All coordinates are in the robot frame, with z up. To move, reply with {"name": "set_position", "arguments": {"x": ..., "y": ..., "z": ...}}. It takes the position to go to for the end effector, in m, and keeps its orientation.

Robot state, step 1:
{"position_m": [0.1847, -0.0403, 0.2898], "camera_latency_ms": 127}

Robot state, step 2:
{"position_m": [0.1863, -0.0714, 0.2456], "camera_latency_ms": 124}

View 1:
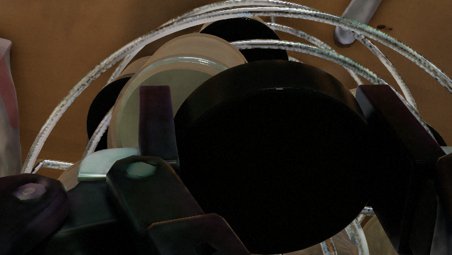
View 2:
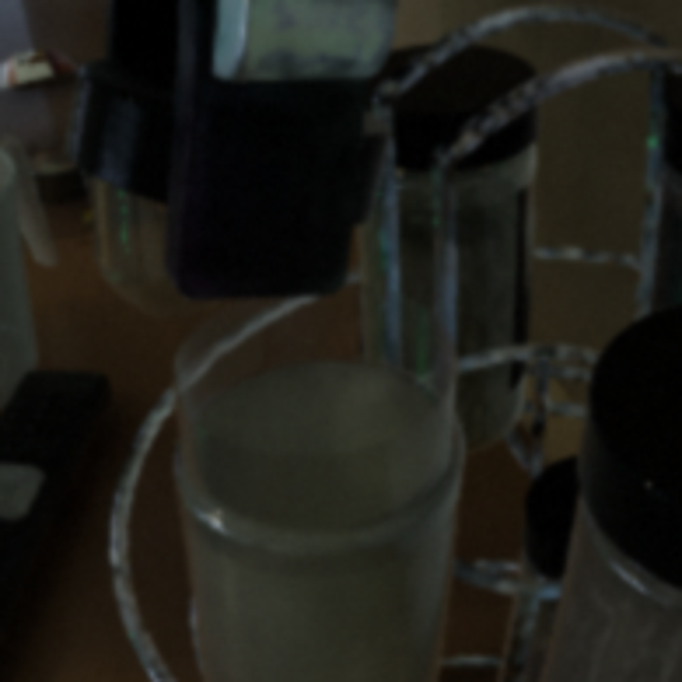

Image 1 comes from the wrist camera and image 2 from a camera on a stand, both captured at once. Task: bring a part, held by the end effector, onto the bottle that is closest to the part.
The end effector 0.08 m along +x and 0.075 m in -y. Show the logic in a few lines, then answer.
Now at [0.1863, -0.0714, 0.2456]
Move by [0.0800, -0.0750, 0.0000]
x: 0.1863 + 0.0800 = 0.2663
y: -0.0714 - 0.0750 = -0.1464
z: 0.2456 + 0.0000 = 0.2456
=> {"name": "set_position", "arguments": {"x": 0.2663, "y": -0.1464, "z": 0.2456}}
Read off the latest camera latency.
124 ms
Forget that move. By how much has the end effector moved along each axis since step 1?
[0.0016, -0.0311, -0.0442]
